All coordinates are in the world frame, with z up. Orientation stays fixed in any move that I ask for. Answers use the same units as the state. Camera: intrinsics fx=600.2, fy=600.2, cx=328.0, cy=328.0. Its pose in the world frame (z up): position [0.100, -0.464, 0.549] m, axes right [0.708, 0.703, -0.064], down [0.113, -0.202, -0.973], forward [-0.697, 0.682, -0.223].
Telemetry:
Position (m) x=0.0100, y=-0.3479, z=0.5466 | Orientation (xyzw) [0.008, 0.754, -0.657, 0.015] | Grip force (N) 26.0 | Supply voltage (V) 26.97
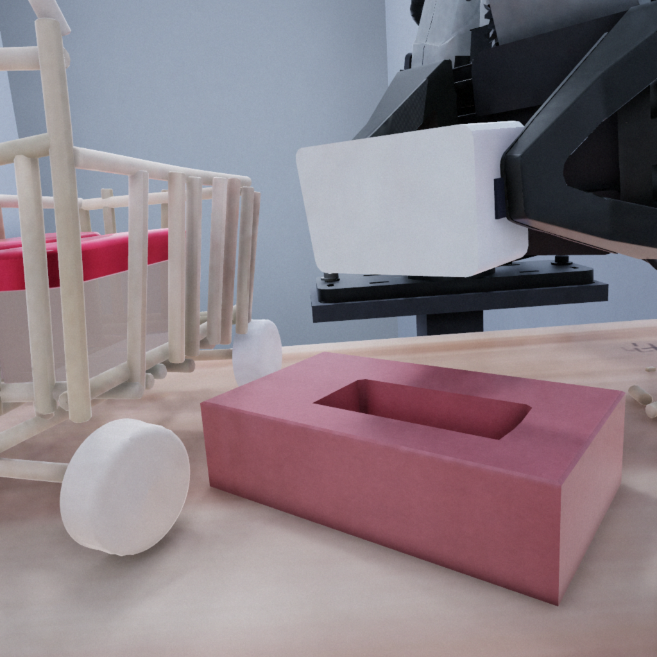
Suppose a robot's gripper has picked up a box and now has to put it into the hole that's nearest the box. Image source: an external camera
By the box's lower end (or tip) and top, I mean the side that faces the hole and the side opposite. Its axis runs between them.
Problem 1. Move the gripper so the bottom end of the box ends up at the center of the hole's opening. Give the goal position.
x=0.0103, y=-0.3480, z=0.5110
